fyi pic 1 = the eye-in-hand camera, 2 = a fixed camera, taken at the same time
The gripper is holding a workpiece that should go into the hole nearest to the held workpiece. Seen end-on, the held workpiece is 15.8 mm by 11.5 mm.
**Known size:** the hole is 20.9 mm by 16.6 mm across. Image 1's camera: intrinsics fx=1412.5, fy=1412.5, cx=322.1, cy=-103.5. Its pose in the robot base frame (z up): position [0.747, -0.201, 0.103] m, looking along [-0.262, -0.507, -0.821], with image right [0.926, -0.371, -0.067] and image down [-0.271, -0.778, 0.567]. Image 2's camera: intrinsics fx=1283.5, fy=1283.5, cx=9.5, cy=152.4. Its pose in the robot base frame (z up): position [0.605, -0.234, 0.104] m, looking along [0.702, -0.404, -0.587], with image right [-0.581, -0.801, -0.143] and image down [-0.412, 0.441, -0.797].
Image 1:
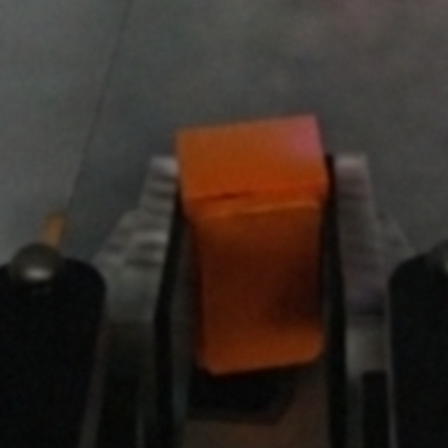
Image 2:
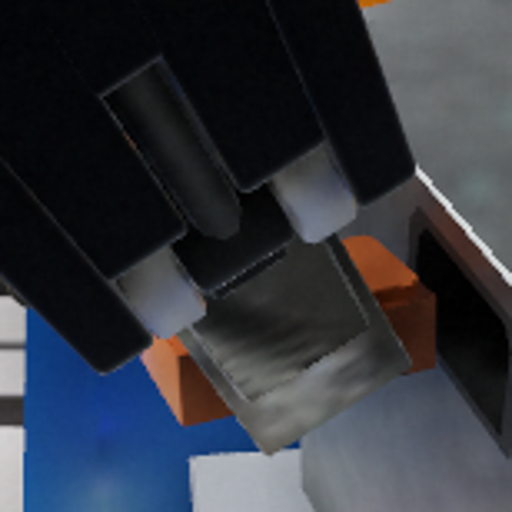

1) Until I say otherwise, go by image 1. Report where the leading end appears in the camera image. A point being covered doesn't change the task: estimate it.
[257, 333]
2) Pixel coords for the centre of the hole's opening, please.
[197, 348]
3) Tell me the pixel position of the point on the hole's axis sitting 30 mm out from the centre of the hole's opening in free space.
[187, 177]
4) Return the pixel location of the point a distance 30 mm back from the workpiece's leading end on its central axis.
[252, 172]
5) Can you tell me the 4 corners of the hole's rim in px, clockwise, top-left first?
[126, 290], [287, 301], [274, 412], [100, 400]
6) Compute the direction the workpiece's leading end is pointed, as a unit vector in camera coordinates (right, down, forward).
[-0.01, 0.78, 0.62]
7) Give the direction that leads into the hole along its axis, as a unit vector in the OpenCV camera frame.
[-0.01, 0.82, 0.57]
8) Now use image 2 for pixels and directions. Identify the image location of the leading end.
[405, 295]
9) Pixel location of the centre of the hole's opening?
[458, 325]
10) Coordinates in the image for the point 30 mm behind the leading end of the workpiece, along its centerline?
[171, 348]
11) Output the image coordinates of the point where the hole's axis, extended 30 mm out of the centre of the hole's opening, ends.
[217, 393]
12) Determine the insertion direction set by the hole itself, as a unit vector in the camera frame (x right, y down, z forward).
[0.96, -0.25, 0.10]
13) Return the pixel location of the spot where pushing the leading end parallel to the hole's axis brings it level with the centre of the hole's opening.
[427, 288]
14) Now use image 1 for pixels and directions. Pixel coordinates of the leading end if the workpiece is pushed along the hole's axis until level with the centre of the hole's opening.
[258, 348]
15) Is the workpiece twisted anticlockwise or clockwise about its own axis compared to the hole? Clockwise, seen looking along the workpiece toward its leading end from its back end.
anticlockwise
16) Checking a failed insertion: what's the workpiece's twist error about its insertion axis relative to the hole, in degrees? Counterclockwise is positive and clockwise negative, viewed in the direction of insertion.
14°
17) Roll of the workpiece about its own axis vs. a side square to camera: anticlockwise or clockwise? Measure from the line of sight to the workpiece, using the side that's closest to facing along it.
anticlockwise
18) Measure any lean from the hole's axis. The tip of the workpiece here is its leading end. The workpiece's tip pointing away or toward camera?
away
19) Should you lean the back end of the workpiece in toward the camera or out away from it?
away
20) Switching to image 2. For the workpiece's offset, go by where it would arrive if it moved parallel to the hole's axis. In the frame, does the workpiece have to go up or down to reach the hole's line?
It has to go down in the frame.
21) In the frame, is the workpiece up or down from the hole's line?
It's up from the line in the frame.
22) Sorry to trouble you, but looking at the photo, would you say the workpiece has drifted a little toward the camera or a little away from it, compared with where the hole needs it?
away
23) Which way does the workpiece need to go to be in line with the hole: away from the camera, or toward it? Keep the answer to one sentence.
It needs to go toward the camera.
